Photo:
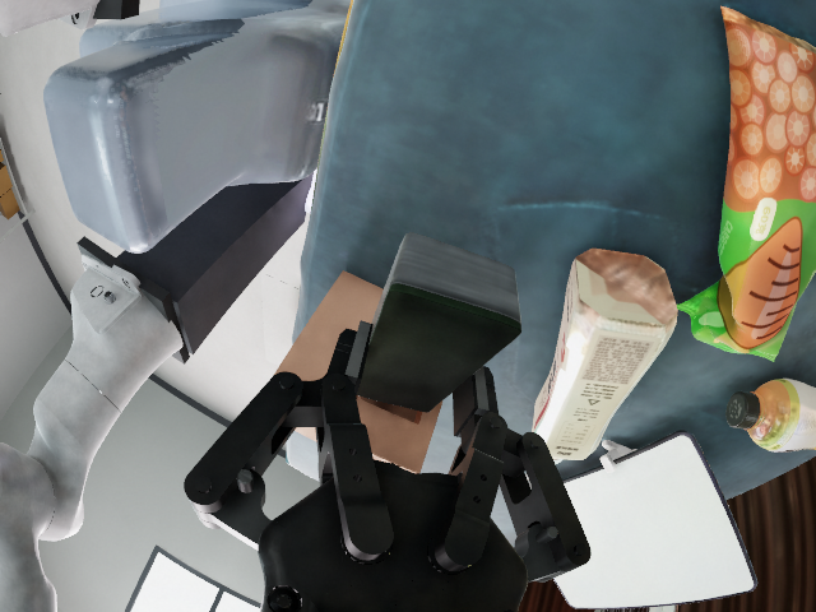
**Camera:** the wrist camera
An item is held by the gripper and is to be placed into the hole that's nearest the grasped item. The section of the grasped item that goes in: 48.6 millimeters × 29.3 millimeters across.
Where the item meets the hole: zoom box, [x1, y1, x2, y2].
[200, 200, 500, 500]
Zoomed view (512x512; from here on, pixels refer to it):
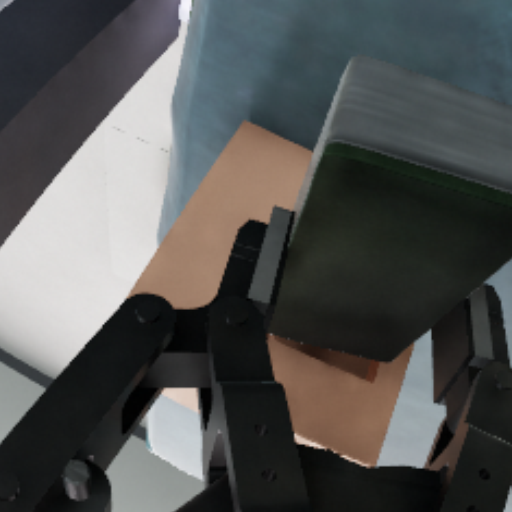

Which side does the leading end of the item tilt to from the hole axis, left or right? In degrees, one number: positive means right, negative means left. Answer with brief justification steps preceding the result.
Leading end at (331, 312)
50 mm back along its center line: (370, 255)
If it were straight, that would be at (381, 239)
The difference has a component of 10.8 px left
At about 3.31 px/mm, that's 10.8 / 3.31 = 3.3 mm
Its rear end leans asin(3.3 / 50) = 4° that way, so its leading end points right
=> 4

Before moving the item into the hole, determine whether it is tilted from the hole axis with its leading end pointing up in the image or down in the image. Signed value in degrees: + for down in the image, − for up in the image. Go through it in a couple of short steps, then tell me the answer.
Leading end at (331, 312)
50 mm back along its center line: (370, 255)
If it were straight, that would be at (381, 239)
The difference has a component of 16.8 px down in the image
At about 2.92 px/mm, that's 16.8 / 2.92 = 5.8 mm
Its rear end leans asin(5.8 / 50) = 7° that way, so its leading end points up in the image
=> -7

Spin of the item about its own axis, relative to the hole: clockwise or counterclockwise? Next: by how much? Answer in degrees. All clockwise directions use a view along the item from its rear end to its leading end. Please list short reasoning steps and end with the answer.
Across its leading end, its midline runs from (268, 294) to (392, 329)
Matched to the hole, that would run from (271, 284) to (390, 339)
So it's rolled about 10° counterclockwise
=> 10 degrees counterclockwise
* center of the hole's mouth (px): (323, 320)
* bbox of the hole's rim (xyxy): [244, 259, 396, 385]
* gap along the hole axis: 7.6 mm
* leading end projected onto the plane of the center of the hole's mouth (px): (325, 321)
